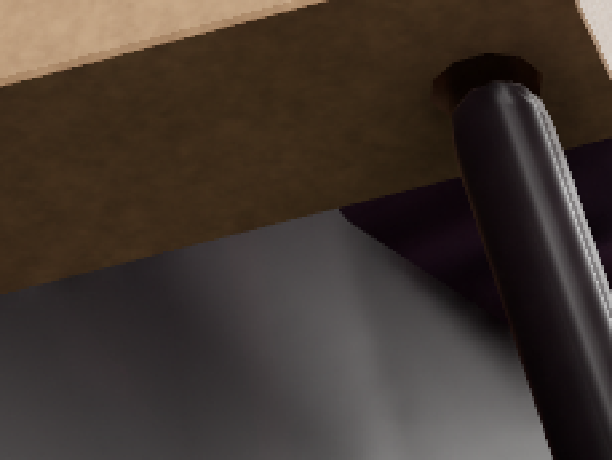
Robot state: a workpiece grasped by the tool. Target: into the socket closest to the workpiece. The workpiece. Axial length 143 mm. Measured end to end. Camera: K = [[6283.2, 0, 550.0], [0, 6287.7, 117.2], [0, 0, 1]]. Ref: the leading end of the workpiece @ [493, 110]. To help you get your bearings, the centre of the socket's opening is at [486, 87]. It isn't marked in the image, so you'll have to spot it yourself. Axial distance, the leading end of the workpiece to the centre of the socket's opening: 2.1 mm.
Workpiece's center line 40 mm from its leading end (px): [602, 436]
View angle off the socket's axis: 54.1°
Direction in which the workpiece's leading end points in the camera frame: [-0.23, -0.67, 0.71]
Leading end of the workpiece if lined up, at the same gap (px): [489, 107]
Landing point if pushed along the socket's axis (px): [491, 90]
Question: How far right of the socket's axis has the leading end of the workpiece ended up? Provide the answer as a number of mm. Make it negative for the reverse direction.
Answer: 0.4
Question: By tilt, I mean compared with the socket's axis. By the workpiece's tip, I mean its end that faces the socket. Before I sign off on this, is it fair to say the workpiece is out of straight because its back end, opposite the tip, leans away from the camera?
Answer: No
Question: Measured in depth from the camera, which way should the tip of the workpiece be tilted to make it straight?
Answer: Toward the camera
